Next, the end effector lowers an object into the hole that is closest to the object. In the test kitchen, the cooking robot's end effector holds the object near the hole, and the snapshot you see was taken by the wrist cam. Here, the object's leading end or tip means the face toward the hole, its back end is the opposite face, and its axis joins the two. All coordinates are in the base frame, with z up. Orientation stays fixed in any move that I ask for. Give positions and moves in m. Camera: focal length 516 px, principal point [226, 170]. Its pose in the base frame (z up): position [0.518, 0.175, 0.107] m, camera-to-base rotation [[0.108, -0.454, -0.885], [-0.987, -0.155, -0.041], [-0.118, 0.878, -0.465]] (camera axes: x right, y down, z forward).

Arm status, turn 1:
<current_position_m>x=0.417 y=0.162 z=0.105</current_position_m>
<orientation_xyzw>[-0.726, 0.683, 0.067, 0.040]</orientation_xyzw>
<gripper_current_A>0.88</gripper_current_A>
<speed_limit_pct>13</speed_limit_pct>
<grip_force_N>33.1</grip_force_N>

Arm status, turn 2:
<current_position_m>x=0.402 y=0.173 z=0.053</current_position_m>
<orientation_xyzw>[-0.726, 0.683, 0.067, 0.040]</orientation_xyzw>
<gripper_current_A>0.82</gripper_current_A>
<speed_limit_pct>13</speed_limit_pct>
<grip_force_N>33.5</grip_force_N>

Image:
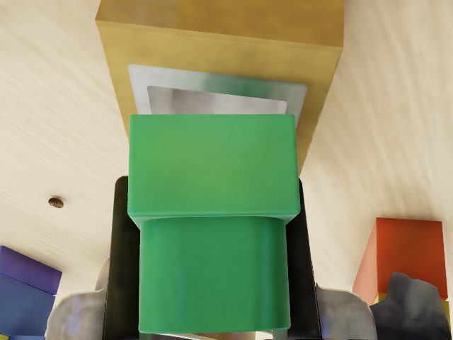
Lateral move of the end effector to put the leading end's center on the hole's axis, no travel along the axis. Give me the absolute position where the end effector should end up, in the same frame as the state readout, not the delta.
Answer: x=0.383 y=0.171 z=0.053
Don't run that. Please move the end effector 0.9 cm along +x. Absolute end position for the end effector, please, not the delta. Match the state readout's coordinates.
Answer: x=0.411 y=0.173 z=0.053
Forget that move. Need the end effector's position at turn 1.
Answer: x=0.417 y=0.162 z=0.105
